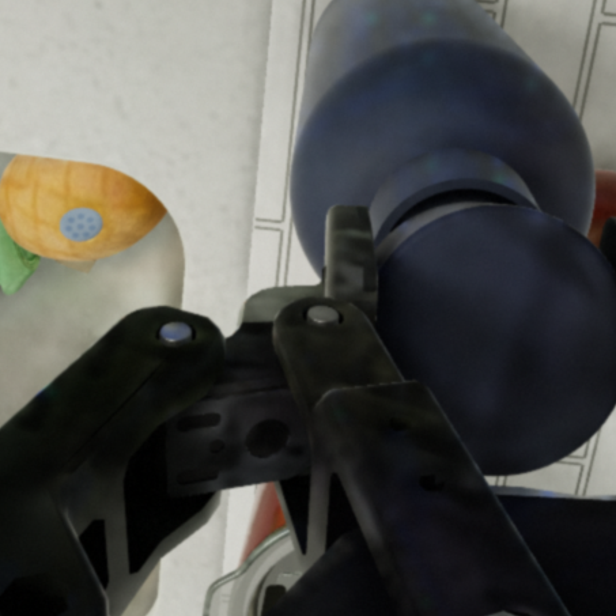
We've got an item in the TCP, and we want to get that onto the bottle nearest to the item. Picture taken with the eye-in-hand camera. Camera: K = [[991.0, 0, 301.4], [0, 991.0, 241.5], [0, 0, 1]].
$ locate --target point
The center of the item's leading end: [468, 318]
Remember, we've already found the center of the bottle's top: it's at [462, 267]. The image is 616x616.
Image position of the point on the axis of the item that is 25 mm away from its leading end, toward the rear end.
[494, 340]
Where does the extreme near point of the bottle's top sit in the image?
[438, 181]
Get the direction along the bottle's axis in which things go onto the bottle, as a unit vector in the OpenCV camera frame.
[0.03, -0.36, 0.93]
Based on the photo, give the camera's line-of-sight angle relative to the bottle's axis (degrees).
23.7°
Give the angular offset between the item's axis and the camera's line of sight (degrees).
11.9°
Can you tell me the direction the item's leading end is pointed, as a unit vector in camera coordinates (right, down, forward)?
[0.01, -0.06, 1.00]
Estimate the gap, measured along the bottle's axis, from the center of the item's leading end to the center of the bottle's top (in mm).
15 mm
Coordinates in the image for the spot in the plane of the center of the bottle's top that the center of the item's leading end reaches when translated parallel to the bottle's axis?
[458, 284]
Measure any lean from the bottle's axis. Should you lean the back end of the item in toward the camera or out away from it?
away
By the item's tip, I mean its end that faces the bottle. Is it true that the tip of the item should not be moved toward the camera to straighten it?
No
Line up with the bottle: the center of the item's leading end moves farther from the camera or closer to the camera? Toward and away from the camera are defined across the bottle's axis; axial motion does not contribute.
closer
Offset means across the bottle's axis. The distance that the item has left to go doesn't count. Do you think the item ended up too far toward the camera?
No
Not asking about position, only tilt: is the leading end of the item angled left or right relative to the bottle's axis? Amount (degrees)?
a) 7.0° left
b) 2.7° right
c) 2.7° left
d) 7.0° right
a
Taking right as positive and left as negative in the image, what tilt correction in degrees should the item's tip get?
7.0°
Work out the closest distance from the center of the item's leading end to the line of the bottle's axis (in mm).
4 mm
